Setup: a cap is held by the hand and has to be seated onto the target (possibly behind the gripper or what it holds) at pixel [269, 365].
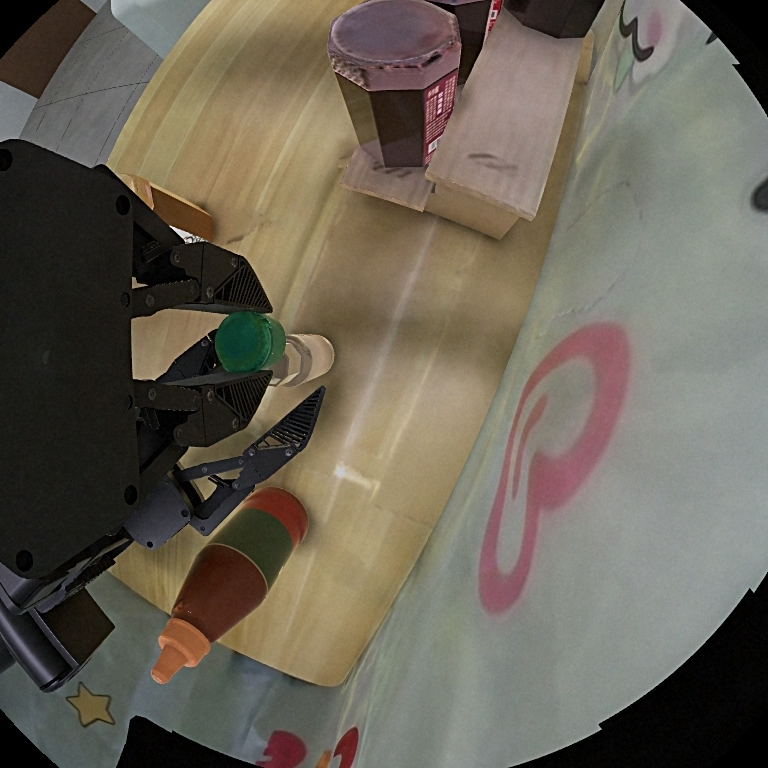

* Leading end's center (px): [261, 341]
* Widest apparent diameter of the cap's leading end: 55 px
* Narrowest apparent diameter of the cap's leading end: 48 px
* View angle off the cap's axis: 26.1 deg
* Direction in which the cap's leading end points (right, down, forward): [0.10, -0.13, 0.99]
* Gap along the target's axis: 5.4 mm
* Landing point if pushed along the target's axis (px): [264, 341]
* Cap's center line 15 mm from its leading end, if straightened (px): [249, 342]

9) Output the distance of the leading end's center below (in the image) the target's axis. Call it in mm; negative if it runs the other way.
-14.8

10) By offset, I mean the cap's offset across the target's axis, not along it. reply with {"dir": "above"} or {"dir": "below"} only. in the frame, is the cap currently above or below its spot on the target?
{"dir": "above"}
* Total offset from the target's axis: 14.9 mm
